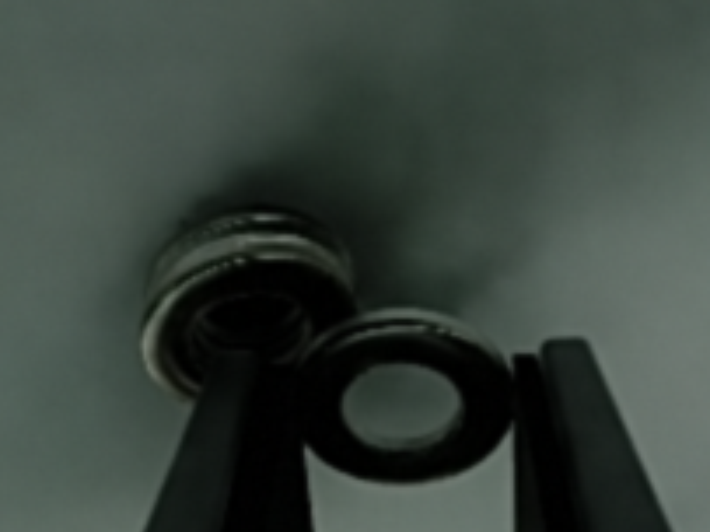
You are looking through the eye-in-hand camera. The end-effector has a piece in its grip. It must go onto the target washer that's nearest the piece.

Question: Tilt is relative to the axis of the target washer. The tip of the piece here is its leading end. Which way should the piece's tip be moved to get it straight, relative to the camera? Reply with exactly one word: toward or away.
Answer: toward
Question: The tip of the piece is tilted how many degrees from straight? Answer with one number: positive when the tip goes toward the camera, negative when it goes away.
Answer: -8°
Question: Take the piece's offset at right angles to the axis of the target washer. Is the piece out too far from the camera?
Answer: Yes
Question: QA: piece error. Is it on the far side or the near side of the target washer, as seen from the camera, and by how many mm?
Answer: Far side, 5.9 mm
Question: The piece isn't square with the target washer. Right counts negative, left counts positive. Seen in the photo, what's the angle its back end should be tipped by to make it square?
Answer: -12°
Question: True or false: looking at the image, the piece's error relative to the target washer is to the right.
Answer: True
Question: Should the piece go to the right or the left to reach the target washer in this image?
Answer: The left
